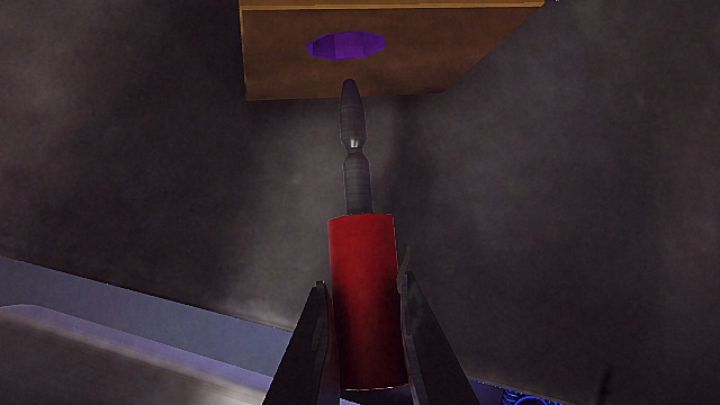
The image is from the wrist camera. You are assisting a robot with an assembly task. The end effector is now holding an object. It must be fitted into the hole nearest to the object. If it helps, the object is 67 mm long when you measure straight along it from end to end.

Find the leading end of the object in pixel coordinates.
(348, 80)

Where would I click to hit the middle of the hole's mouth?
(346, 46)

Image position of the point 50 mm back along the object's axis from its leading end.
(367, 301)

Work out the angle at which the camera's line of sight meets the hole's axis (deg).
71°

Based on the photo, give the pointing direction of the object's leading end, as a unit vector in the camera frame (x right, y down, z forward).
[-0.08, -0.98, 0.20]

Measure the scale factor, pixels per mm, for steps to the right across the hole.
4.6

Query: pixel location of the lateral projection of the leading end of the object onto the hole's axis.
(348, 69)

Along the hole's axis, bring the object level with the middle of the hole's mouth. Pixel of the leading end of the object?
(346, 58)

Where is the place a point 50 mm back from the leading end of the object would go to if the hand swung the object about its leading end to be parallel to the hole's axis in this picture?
(368, 300)

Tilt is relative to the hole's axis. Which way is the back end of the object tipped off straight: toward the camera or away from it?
The back end is tipped toward the camera.

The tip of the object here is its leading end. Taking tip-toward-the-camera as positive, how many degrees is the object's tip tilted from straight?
-7 degrees

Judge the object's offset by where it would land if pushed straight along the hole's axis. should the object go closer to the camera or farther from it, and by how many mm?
closer to the camera, 7.9 mm

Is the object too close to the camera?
No.

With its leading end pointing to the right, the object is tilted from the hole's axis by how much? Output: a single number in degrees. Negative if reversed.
0
